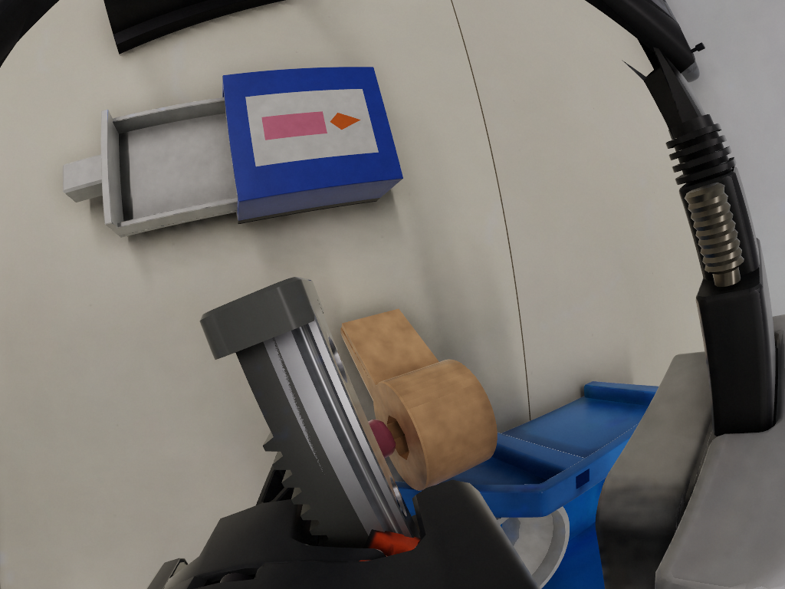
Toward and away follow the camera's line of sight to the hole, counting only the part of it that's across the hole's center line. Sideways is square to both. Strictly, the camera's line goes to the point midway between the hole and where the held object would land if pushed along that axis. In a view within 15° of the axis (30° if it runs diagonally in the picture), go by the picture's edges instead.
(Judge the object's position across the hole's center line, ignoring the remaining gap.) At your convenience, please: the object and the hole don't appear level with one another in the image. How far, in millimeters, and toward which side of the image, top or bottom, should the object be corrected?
Toward the bottom, 2.4 mm
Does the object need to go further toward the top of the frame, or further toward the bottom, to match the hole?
Further toward the bottom
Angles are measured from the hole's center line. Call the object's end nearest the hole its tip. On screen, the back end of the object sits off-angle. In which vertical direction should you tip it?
Up
